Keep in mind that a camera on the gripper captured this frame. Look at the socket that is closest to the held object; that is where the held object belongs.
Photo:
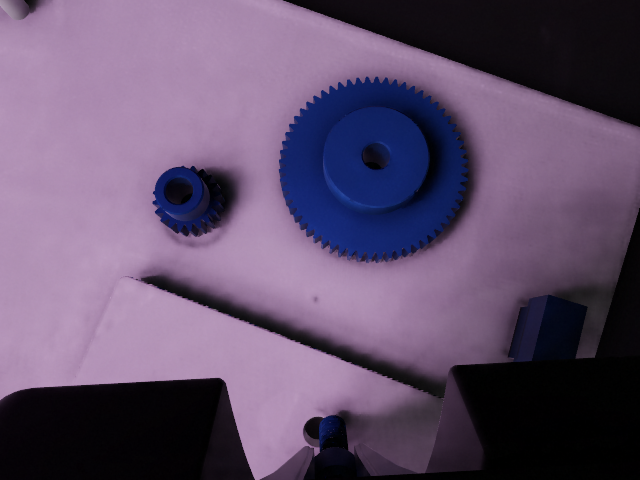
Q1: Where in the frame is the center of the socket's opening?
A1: (318, 431)
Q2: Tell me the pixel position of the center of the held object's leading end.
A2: (332, 426)
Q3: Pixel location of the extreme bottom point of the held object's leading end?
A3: (332, 438)
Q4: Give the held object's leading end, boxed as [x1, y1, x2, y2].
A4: [318, 414, 345, 438]
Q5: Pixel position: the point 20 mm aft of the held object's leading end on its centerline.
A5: (335, 467)
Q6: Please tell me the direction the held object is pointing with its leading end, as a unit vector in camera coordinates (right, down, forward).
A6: [-0.01, -0.24, 0.97]
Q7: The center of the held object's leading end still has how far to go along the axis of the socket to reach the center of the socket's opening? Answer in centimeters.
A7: Hard to tell from nearly end-on: probably 0 to 0.9 cm. A look from the side would settle it.
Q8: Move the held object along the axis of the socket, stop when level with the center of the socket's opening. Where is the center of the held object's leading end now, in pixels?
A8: (332, 424)
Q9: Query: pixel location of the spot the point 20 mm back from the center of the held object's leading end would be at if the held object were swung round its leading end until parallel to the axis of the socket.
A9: (334, 437)
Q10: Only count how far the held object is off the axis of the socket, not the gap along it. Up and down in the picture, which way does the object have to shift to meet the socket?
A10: Down
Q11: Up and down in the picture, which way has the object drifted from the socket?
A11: Up
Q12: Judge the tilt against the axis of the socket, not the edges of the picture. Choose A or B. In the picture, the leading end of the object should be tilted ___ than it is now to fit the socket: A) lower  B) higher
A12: A
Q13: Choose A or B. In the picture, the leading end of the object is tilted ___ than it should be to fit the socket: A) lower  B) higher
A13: B
